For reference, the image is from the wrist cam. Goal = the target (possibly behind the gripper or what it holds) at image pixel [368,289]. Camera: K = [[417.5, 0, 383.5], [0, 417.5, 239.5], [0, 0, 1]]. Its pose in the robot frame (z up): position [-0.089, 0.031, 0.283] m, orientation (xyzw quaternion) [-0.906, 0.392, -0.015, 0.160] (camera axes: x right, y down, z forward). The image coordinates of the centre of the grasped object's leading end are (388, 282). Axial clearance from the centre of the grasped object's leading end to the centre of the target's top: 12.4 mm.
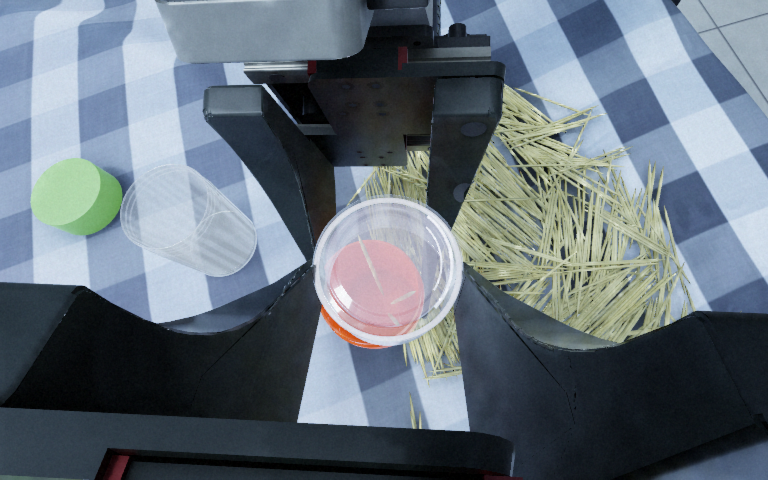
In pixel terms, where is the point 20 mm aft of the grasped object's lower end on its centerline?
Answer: (387, 271)

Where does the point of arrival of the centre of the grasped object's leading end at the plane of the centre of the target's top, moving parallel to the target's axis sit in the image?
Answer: (390, 288)

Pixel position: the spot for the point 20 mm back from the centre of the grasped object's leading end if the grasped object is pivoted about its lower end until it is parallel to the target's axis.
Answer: (382, 271)

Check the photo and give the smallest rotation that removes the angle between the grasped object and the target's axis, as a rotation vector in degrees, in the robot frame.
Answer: [-4, -3, 0]

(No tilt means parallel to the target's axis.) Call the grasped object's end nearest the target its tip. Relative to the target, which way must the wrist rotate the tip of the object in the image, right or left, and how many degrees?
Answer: Right, 5 degrees

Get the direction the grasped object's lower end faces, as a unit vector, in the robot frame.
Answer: [-0.06, 0.06, -1.00]

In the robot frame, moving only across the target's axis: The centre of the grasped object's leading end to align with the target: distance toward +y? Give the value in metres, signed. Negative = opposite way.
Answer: 0.0068
